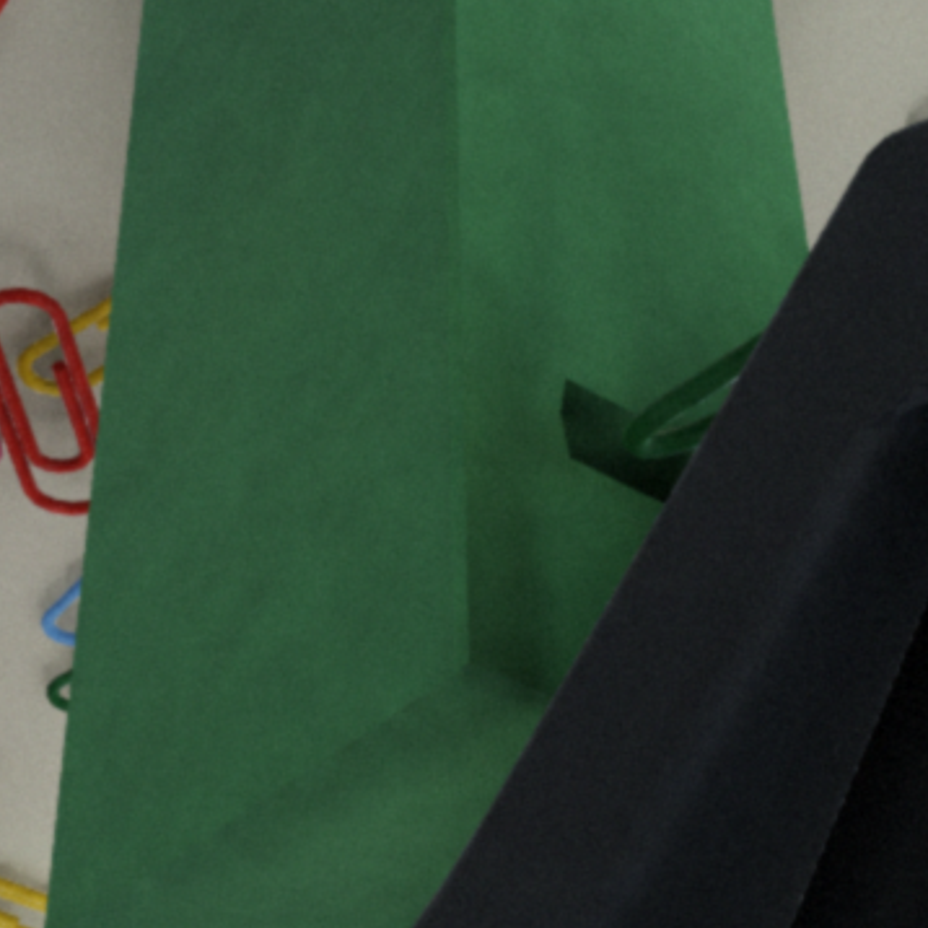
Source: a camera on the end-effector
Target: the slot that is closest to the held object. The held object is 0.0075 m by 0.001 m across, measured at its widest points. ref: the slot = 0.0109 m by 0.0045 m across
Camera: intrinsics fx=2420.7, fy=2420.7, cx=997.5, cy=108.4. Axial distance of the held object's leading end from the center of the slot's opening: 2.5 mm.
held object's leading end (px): (641, 451)
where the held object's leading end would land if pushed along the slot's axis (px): (601, 478)
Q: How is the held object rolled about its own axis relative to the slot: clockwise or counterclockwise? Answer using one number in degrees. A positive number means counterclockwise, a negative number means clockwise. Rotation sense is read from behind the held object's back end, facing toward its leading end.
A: 26.8
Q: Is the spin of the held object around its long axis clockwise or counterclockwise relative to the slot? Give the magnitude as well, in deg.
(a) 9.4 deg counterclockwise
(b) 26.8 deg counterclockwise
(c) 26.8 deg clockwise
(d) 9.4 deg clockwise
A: b
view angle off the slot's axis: 56.6 deg
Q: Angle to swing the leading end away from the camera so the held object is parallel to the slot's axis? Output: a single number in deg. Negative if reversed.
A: 2.3
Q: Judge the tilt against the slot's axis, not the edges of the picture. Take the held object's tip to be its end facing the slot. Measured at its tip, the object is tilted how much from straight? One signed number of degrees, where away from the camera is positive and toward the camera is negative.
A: -2.3°
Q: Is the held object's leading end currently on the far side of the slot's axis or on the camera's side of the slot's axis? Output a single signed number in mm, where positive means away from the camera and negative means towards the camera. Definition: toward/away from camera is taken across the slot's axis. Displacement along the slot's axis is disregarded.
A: -4.0
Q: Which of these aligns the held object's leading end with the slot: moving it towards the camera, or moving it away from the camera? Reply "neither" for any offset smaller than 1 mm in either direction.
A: away
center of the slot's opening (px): (649, 458)
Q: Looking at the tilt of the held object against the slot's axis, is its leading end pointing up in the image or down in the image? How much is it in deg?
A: 1.2 deg up
